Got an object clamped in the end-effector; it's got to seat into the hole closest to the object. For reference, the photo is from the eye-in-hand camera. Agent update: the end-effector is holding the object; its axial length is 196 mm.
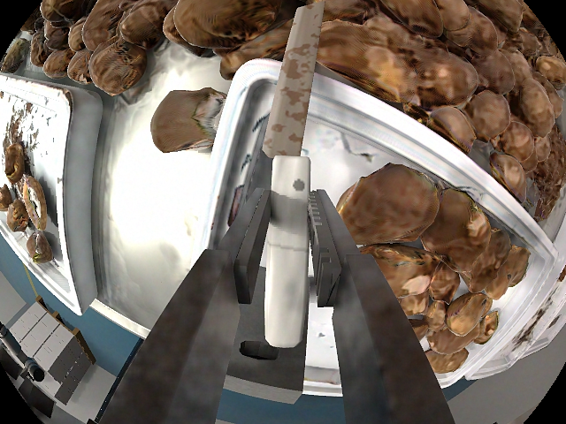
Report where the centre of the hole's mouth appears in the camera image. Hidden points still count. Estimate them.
[259, 350]

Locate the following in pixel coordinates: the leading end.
[283, 345]

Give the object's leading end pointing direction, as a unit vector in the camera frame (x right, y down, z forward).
[-0.05, 0.99, 0.10]

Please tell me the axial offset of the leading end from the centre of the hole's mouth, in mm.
8.6 mm

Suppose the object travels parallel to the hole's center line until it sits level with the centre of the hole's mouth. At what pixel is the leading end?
[280, 353]

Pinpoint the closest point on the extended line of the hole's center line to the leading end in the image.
[261, 342]

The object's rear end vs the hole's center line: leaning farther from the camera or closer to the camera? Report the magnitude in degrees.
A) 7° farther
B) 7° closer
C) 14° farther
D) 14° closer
C

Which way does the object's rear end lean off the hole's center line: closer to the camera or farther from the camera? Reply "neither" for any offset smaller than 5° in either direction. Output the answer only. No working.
Farther

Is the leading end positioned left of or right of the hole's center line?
Right

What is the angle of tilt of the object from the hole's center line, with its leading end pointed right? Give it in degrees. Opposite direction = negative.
11

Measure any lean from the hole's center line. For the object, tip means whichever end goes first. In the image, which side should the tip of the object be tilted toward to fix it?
Left

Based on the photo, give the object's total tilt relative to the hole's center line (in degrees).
18°
